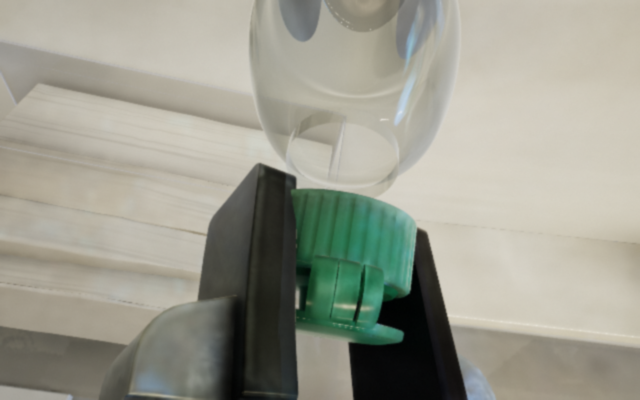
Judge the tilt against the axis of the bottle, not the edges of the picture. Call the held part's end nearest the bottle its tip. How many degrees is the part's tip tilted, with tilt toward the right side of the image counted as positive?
3°
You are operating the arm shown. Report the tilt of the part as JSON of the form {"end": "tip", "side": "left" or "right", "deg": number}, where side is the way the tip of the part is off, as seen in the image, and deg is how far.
{"end": "tip", "side": "right", "deg": 3}
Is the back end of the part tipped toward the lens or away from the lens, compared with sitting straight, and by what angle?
Away from the lens, 20°
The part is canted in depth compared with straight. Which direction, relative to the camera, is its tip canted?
Toward the camera
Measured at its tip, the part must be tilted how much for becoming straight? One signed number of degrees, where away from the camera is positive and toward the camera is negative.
+20°
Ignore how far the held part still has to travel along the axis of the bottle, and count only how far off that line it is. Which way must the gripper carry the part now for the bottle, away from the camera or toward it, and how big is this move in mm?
Toward the camera, 3 mm.
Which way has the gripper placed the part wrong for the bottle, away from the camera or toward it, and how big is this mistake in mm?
Away from the camera, 3 mm.
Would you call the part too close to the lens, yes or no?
No
